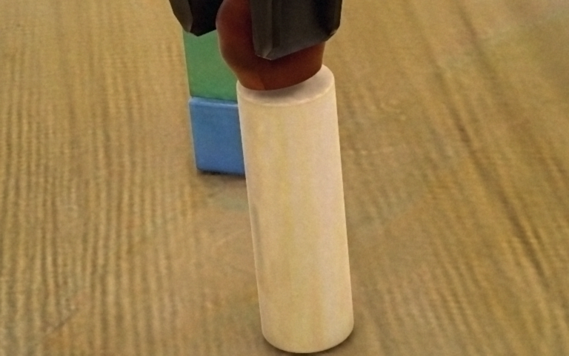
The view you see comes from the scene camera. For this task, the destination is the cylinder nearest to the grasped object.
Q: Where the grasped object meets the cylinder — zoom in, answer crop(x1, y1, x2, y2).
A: crop(180, 0, 370, 190)
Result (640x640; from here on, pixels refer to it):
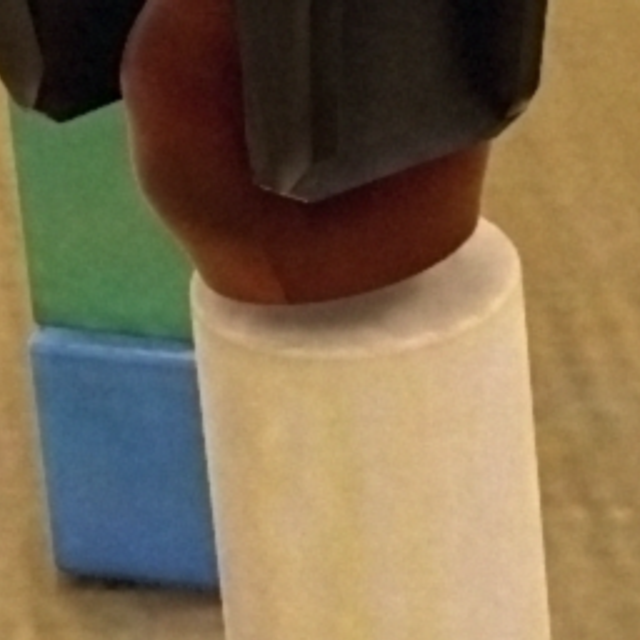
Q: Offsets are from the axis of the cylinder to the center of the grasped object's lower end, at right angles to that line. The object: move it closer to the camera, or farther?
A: Farther
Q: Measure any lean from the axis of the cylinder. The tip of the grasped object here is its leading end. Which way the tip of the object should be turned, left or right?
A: It should be turned to the left.
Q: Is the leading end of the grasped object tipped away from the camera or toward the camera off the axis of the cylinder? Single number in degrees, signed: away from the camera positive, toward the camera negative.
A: -4
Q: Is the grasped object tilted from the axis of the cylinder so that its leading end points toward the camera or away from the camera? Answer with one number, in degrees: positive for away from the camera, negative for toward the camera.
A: -4
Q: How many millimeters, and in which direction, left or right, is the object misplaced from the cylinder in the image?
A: 1.1 mm, left
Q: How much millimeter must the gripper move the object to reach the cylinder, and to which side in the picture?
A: 1.1 mm to the right
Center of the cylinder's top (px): (353, 268)
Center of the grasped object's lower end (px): (339, 241)
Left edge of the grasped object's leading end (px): (194, 271)
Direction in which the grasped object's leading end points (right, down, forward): [0.21, 0.88, 0.43]
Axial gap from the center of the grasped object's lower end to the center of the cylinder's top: 3.5 mm
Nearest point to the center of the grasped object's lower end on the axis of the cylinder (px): (350, 232)
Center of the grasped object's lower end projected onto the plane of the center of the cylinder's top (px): (342, 276)
